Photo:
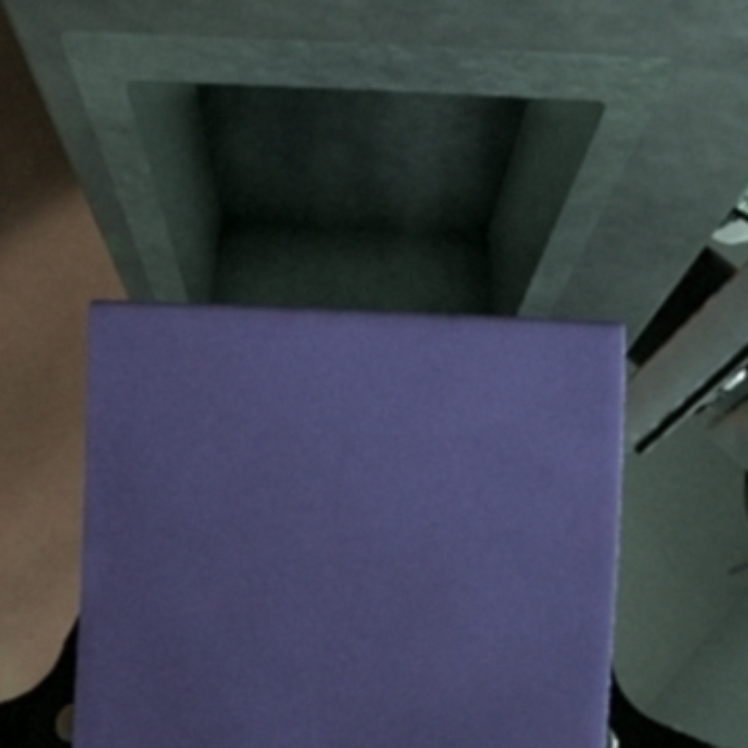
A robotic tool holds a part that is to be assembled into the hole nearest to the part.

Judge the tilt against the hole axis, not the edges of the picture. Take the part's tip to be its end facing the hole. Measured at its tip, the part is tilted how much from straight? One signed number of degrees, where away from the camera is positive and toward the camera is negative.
-28°

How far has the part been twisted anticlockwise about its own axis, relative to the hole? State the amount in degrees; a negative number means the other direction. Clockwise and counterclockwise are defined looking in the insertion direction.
0

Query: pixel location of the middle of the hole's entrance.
[356, 254]

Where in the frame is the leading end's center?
[352, 336]

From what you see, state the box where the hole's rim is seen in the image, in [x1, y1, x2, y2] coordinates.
[121, 78, 610, 360]

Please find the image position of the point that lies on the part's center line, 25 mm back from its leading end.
[345, 496]

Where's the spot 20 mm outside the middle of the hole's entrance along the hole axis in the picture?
[353, 353]

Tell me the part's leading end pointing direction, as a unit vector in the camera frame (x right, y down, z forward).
[0.04, -1.00, 0.01]

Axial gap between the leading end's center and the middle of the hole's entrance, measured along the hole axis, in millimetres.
16.9 mm

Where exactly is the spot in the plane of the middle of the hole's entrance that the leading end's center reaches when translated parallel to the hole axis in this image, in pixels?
[355, 253]

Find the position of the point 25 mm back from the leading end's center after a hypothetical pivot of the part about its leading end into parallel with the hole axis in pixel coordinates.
[347, 486]

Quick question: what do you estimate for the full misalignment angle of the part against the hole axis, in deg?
28
